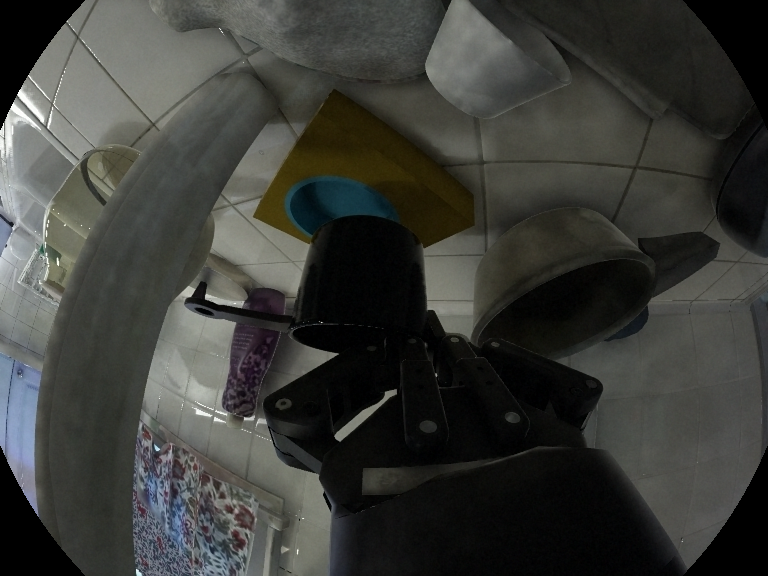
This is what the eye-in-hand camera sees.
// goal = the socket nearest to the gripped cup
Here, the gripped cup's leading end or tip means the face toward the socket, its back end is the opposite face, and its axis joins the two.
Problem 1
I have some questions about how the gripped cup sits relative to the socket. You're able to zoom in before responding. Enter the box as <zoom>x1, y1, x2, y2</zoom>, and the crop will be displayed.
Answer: <zoom>200, 170, 480, 450</zoom>
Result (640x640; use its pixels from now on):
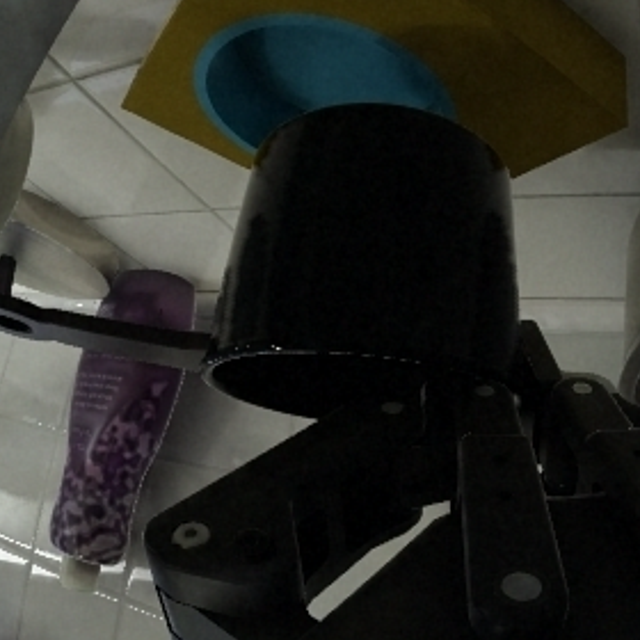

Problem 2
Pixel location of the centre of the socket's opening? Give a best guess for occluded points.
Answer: [321, 111]

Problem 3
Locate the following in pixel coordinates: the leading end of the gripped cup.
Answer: [382, 176]

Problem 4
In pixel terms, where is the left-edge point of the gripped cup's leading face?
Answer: [258, 156]

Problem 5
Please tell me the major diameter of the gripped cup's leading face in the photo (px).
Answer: 249

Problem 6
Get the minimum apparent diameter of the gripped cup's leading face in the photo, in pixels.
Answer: 134

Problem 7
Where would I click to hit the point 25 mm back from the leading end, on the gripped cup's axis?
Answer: [374, 259]

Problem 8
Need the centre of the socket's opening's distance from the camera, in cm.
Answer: 20.4 cm

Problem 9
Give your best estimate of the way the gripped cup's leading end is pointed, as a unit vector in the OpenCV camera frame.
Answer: [0.06, -0.91, 0.41]

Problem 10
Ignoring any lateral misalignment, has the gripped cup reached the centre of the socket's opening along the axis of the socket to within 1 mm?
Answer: no

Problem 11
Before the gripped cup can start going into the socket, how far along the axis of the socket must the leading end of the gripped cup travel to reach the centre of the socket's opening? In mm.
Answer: 25.4 mm

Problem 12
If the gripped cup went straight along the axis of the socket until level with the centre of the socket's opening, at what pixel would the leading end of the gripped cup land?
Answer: [398, 105]

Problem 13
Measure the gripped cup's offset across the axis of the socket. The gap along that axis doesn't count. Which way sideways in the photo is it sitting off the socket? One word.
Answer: right

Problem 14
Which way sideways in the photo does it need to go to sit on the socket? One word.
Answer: left

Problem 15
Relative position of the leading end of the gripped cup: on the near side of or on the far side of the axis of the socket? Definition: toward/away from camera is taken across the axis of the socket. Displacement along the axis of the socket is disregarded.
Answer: near side

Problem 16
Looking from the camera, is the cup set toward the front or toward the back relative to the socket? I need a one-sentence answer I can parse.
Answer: It is set toward the front.

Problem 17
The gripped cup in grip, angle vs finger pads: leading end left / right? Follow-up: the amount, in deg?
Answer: 4° right

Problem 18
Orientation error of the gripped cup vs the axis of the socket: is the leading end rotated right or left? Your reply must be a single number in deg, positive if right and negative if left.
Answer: -5

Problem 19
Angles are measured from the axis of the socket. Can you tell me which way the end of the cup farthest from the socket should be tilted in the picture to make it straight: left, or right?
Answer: Left

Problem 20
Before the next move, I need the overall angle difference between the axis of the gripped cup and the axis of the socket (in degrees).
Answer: 5
